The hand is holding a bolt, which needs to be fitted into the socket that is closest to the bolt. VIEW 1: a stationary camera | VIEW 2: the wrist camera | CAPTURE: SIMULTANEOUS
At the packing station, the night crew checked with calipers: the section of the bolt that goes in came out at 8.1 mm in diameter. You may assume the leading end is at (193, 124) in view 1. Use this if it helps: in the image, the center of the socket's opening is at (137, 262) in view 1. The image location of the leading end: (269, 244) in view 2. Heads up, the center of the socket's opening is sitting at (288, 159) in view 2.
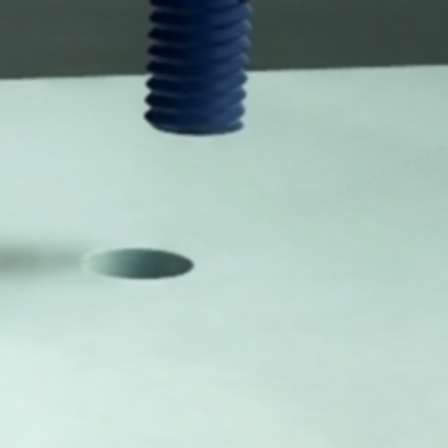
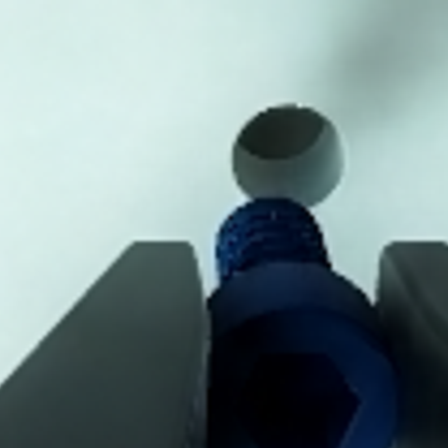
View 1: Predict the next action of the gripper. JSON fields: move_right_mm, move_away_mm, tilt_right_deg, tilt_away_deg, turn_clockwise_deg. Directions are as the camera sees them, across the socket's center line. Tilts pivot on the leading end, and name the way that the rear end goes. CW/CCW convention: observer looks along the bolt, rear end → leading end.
{"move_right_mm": -3.9, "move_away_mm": -0.3, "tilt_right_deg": 0, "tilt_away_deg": 1, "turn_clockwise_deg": 0}
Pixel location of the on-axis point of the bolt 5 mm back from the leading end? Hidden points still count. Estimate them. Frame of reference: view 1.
(197, 61)
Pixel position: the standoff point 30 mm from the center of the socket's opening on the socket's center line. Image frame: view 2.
(325, 299)
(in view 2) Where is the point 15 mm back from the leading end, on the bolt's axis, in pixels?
(282, 320)
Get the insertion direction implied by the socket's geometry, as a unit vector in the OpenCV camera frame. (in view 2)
[0.03, -0.25, 0.97]
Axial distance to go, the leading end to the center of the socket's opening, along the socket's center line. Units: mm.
12 mm
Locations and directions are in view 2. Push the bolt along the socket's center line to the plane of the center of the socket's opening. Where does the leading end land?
(259, 195)
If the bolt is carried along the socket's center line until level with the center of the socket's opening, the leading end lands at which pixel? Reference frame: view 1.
(184, 262)
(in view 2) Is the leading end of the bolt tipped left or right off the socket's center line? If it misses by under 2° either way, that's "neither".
neither
